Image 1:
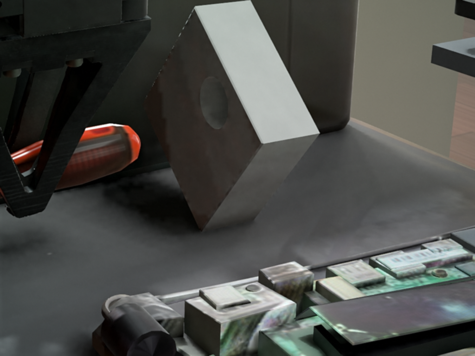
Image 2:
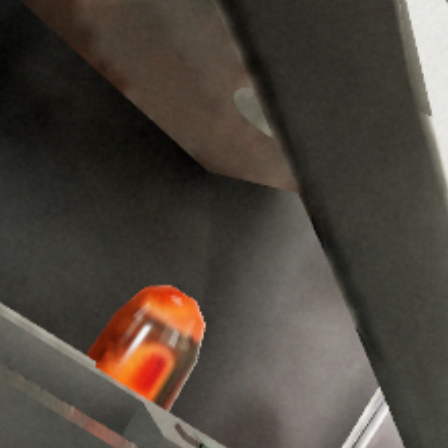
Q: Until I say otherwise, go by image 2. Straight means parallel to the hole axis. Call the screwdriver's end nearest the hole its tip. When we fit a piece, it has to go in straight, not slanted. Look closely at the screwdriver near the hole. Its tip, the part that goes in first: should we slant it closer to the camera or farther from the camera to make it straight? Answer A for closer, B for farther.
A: B
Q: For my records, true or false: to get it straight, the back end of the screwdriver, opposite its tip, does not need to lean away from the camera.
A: True
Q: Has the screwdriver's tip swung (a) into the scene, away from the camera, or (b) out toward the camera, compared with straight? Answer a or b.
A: b
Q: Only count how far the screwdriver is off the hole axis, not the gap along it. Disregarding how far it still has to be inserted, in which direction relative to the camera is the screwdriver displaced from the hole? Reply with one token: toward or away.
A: away
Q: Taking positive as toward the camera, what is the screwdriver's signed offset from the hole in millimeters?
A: -9.8 mm
